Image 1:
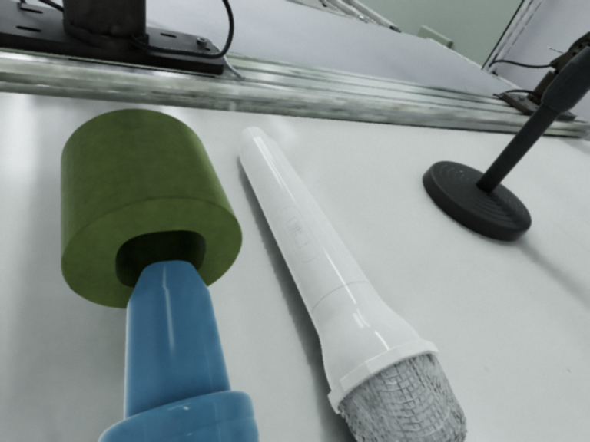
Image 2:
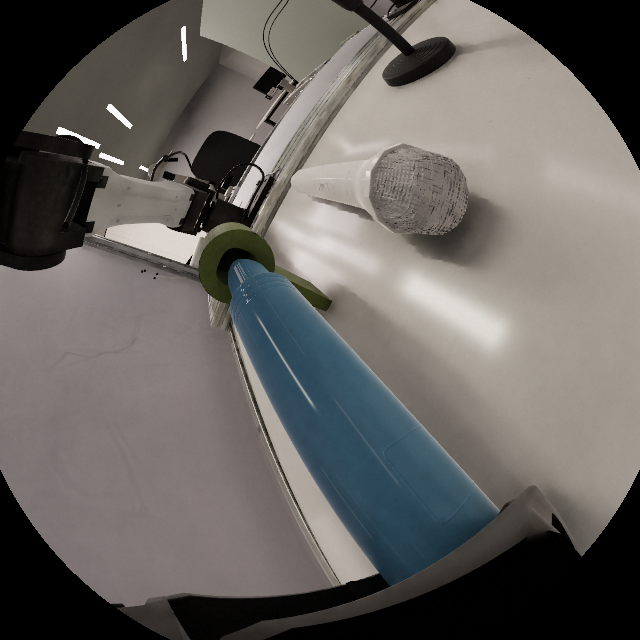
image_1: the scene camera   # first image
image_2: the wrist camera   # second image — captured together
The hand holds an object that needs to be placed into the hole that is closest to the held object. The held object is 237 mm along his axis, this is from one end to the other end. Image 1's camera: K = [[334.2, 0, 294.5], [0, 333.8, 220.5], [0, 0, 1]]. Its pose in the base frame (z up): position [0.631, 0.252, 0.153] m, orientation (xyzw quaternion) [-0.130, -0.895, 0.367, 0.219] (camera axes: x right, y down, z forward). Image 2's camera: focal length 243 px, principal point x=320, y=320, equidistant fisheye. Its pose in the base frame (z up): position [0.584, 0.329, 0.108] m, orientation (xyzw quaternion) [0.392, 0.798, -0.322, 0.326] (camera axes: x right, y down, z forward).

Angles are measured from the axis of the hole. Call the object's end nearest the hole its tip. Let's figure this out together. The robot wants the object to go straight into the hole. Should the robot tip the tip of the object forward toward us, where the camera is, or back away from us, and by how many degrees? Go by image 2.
Back away from us, 11 degrees.
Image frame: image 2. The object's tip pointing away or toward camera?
toward
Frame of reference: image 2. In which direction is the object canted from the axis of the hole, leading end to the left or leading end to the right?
left
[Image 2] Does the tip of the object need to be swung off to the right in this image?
Yes.
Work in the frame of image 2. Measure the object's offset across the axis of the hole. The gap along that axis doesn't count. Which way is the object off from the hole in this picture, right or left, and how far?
Right, 2 mm
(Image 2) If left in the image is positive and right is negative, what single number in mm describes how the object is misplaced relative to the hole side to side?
-2 mm
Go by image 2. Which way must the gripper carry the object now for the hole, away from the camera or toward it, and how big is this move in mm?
Toward the camera, 1 mm.
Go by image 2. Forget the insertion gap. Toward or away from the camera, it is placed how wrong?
Too far away from the camera
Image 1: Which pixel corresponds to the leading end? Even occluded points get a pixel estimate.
x=167, y=274
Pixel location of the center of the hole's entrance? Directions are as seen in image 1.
x=162, y=260
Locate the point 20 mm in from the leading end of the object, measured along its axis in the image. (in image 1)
x=173, y=345
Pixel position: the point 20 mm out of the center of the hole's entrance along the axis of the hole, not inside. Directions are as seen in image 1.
x=177, y=322
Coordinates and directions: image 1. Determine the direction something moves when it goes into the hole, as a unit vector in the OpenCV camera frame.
[-0.42, -0.70, 0.59]
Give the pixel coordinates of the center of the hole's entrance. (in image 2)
x=237, y=268
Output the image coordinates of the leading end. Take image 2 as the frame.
x=242, y=270
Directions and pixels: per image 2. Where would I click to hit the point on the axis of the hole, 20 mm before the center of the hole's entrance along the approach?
x=242, y=279
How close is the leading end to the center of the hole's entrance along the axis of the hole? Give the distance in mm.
3 mm
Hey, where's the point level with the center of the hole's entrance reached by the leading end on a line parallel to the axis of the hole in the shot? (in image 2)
x=241, y=269
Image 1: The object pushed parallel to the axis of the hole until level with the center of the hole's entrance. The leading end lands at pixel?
x=165, y=265
